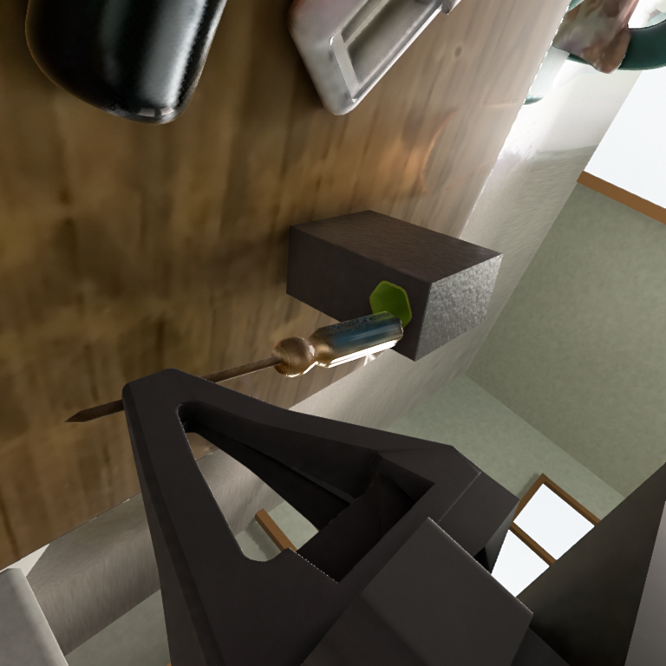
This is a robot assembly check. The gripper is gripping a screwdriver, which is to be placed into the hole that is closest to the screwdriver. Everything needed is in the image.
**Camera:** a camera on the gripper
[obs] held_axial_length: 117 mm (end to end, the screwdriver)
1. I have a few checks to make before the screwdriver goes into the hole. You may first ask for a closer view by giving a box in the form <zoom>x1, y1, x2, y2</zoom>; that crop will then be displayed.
<zoom>280, 240, 450, 410</zoom>
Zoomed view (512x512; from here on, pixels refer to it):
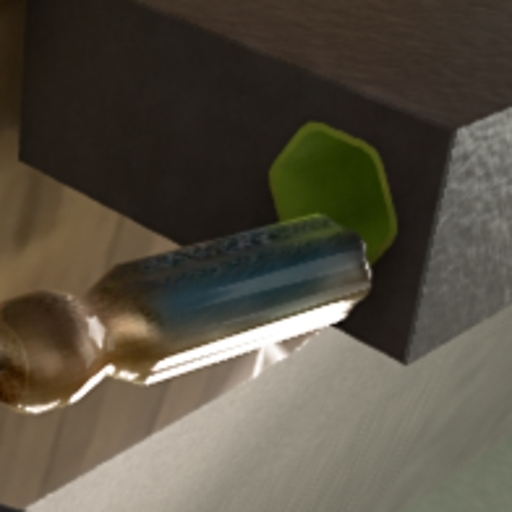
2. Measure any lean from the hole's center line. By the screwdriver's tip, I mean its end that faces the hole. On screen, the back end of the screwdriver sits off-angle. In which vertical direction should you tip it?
Down
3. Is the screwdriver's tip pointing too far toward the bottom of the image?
Yes
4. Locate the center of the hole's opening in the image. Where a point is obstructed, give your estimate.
(331, 202)
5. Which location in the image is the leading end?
(343, 262)
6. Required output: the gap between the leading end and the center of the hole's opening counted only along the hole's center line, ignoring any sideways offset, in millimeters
2.0
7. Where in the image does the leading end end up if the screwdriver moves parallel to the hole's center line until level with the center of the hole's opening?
(352, 257)
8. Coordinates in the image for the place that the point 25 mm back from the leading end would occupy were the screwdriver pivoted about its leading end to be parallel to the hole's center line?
(214, 324)
